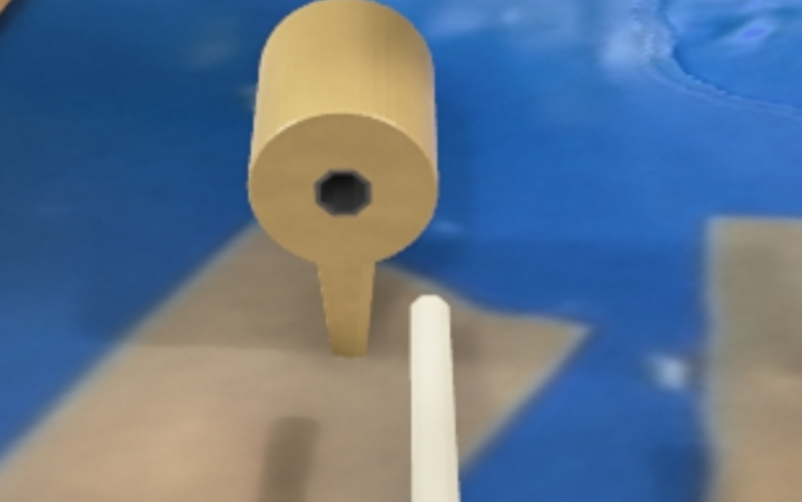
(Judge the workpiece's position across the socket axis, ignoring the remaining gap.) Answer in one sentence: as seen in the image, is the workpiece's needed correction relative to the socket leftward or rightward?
Its needed correction is leftward.

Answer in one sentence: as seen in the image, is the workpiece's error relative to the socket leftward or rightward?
Its error is rightward.

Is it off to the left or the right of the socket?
right

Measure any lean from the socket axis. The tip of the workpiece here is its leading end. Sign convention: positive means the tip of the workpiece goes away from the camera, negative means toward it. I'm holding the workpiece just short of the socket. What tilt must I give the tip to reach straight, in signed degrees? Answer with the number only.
-6

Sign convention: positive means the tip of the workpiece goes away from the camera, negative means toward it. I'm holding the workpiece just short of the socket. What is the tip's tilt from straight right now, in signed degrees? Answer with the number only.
6

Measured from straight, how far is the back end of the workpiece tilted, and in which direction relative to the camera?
6°, toward the camera

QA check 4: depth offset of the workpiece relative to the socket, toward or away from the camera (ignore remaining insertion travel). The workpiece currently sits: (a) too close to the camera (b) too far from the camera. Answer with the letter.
b

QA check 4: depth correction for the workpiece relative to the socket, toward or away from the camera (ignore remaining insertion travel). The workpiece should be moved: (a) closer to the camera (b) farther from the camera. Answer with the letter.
a
